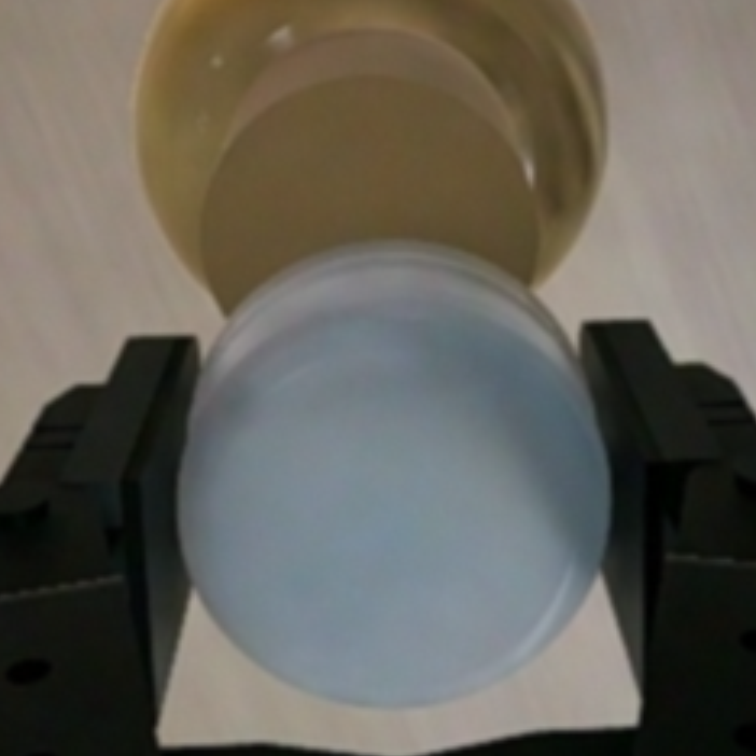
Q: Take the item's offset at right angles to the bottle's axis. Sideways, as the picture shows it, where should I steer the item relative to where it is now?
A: Further left
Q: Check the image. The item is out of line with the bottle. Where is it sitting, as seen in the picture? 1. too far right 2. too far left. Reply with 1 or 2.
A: 1
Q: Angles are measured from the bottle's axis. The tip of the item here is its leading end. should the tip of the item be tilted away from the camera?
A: no
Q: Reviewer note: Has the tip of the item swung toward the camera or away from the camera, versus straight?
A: The tip has swung 5° away from the camera.
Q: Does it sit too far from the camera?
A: Yes.
